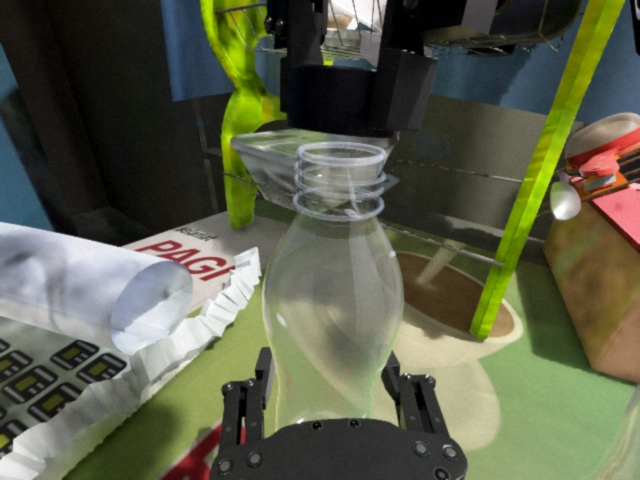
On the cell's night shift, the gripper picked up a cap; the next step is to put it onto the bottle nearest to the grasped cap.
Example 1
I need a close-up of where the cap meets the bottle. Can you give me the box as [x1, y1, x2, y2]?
[210, 40, 400, 230]
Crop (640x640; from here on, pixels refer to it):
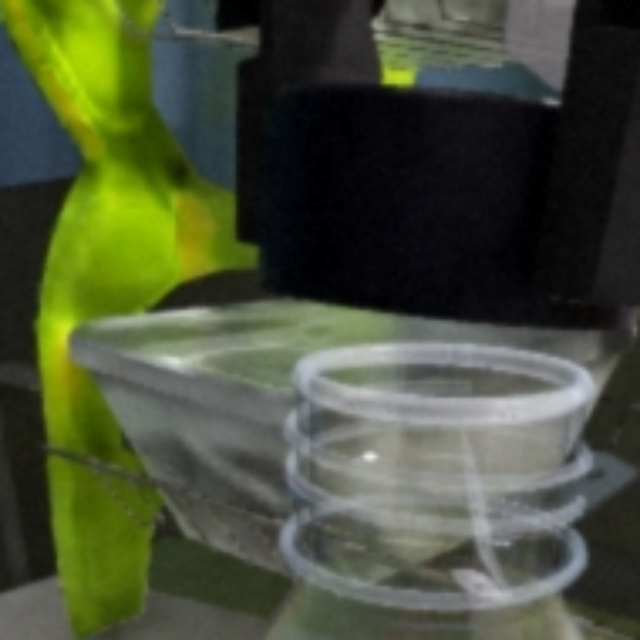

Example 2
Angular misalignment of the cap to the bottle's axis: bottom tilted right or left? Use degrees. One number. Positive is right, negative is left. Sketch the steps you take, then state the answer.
Bottom at (445, 303)
10 mm back along its center line: (457, 200)
If it were straight, that would be at (450, 200)
The difference has a component of 6.7 px right
At about 9.77 px/mm, that's 6.7 / 9.77 = 0.7 mm
Its top leans asin(0.7 / 10) = 4° that way, so its bottom points left
Answer: -4

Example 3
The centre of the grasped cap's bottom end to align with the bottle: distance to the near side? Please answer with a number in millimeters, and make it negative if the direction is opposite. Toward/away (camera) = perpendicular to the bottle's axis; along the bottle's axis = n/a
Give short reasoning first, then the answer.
Bottom at (445, 303), bottle at (441, 366)
Gap along the axis ≈ 6.6 mm
Pushed straight on, it lands at (441, 367)
Its miss has a component of 0.5 px to the near side
Scale that way ≈ 1.68 px/mm
Offset = 0.5 / 1.68 = 0.3 mm
Answer: -0.3

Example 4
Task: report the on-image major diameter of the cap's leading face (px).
381 px

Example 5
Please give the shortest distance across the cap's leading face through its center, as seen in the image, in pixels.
30 px

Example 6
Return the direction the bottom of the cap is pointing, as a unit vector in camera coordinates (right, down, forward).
[-0.09, 0.90, 0.42]

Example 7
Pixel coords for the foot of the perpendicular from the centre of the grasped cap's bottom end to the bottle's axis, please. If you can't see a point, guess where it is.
(445, 303)
